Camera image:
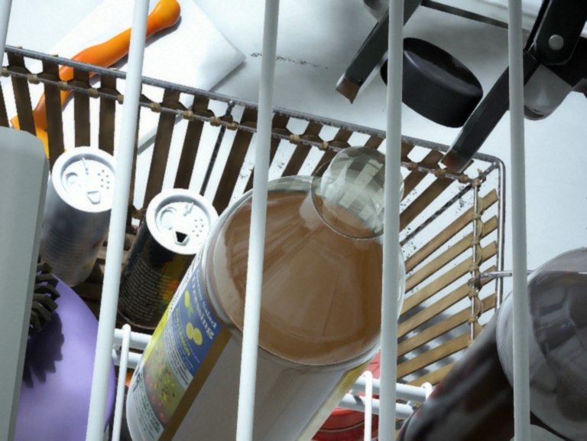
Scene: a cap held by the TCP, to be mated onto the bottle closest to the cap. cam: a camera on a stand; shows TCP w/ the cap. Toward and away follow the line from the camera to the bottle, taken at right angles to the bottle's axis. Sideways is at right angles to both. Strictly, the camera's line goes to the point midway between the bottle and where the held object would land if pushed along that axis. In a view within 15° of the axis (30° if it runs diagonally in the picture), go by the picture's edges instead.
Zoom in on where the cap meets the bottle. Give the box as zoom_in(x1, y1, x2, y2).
zoom_in(290, 20, 530, 260)
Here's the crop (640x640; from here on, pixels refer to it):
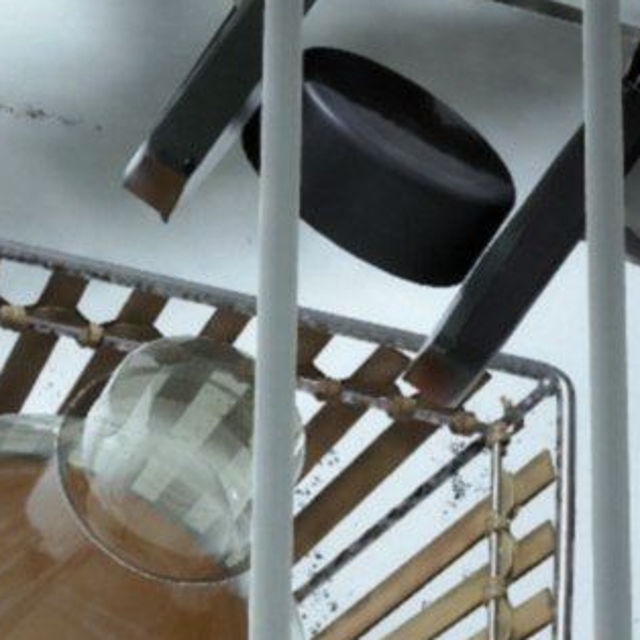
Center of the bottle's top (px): (209, 420)
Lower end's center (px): (353, 204)
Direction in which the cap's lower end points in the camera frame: [-0.51, 0.76, 0.40]
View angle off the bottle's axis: 37.0 degrees
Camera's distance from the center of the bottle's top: 60.1 cm
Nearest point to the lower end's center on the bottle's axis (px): (299, 280)
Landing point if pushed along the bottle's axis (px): (261, 346)
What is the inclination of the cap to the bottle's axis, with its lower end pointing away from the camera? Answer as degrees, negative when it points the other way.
-31.4
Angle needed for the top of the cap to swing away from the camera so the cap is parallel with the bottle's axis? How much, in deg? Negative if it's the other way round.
-31.4
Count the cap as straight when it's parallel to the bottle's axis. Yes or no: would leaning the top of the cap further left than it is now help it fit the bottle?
yes
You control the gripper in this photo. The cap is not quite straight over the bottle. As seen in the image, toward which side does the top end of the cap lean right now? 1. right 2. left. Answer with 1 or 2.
1
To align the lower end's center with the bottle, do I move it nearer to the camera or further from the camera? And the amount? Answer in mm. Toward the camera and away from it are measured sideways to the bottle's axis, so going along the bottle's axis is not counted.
Nearer, 13 mm
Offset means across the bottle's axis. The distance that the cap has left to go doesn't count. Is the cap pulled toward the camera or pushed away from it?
pushed
